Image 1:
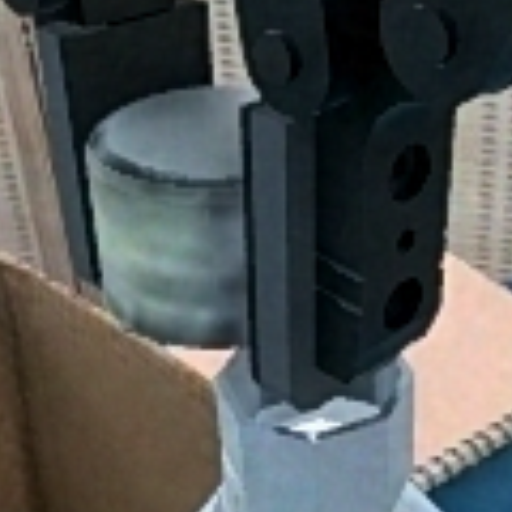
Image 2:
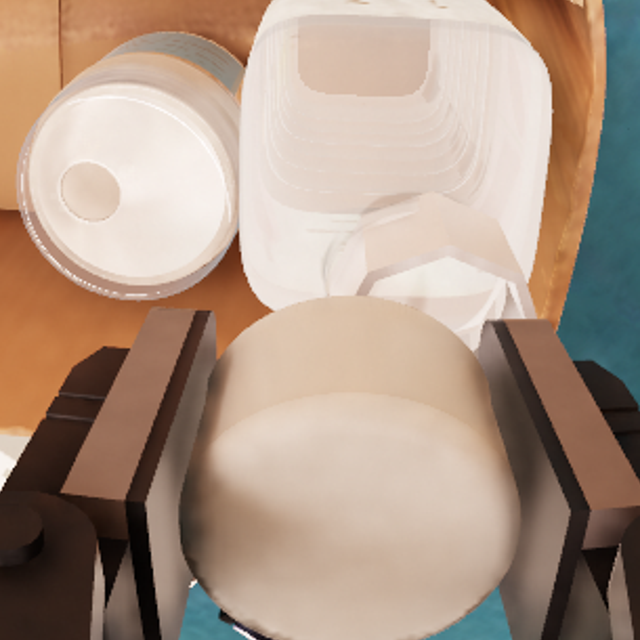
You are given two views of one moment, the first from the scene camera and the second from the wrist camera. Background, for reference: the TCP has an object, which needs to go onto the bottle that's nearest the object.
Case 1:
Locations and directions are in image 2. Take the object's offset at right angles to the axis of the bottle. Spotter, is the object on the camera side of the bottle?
No
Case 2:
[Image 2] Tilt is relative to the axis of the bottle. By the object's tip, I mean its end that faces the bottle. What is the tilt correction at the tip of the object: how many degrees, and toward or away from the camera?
3° toward the camera
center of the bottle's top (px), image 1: (313, 374)
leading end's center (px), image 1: (228, 281)
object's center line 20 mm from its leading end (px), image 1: (218, 138)
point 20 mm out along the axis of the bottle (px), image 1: (304, 244)
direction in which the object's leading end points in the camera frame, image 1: [0.00, 0.85, 0.52]
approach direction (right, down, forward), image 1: [0.04, 0.83, 0.56]
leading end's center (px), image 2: (347, 424)
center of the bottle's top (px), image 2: (439, 344)
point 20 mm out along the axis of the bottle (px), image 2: (460, 443)
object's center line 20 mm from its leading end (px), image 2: (349, 542)
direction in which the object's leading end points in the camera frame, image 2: [-0.01, -0.20, 0.98]
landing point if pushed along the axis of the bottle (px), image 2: (346, 368)
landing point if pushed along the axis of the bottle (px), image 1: (236, 353)
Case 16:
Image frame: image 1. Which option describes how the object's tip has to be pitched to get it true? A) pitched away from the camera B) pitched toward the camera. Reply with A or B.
A
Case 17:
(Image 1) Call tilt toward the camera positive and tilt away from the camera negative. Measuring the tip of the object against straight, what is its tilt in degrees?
+2°
